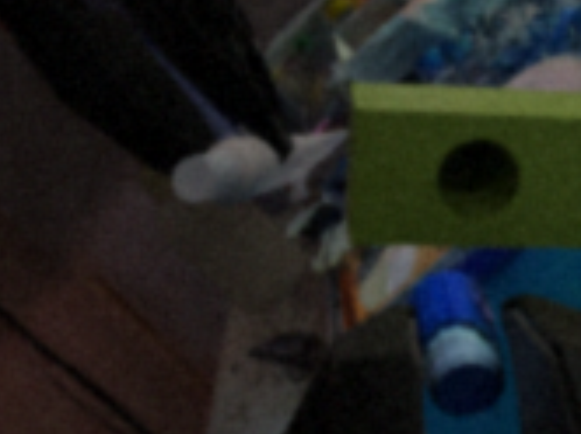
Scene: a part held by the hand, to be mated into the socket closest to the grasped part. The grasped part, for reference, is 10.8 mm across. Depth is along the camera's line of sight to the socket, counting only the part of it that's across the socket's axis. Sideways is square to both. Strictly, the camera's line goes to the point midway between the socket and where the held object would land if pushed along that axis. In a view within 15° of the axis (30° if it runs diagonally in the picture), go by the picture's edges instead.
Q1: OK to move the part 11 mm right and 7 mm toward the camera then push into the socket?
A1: Not yet. Tilt the part's rear end 2° right and 3° toward the camera, pivoting on its leading end. Then make that move, and push it straight in.

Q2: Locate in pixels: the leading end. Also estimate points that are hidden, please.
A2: [447, 305]

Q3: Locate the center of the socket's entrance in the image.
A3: [478, 179]

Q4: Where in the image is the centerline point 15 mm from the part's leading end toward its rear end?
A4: [463, 369]

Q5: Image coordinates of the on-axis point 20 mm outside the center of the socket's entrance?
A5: [506, 229]

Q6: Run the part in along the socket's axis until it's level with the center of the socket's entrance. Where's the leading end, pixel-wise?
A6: [429, 249]

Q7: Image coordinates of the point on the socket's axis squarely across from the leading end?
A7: [504, 226]
